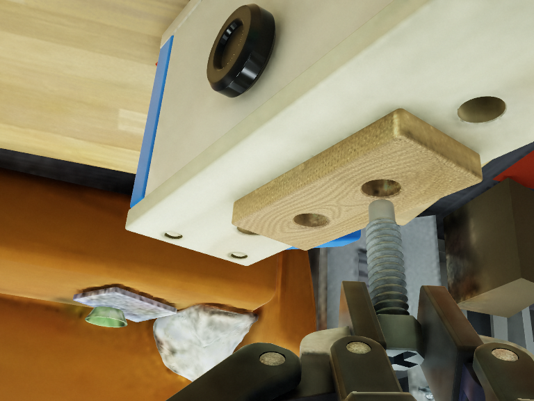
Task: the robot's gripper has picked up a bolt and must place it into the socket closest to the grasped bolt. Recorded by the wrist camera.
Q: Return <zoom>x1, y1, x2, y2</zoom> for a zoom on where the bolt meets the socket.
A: <zoom>320, 150, 470, 300</zoom>
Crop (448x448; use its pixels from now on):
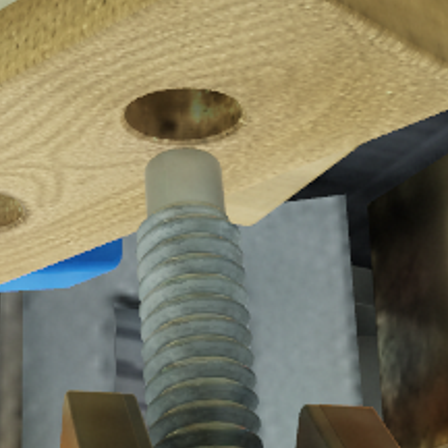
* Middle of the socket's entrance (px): (183, 117)
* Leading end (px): (182, 166)
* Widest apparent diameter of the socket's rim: 118 px
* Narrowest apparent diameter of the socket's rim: 54 px
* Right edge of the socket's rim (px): (242, 115)
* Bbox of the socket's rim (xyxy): [124, 89, 242, 144]
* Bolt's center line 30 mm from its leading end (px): (202, 411)
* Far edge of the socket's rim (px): (183, 144)
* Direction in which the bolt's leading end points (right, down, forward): [0.05, -0.82, 0.57]
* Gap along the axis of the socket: 7.1 mm
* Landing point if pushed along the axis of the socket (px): (180, 110)
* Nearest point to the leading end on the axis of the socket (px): (184, 173)
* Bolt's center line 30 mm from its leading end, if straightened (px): (189, 428)
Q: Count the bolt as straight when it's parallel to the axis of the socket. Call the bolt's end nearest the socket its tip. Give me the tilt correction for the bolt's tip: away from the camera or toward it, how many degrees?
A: Toward the camera, 8.3°
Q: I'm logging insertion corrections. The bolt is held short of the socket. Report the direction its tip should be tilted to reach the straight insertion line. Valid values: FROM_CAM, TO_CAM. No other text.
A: TO_CAM
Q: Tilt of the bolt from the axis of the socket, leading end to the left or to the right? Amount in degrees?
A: Left, 2.5 deg
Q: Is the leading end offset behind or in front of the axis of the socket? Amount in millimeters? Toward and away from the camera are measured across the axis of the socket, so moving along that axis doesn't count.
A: In front, 1.8 mm
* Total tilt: 8.7 deg
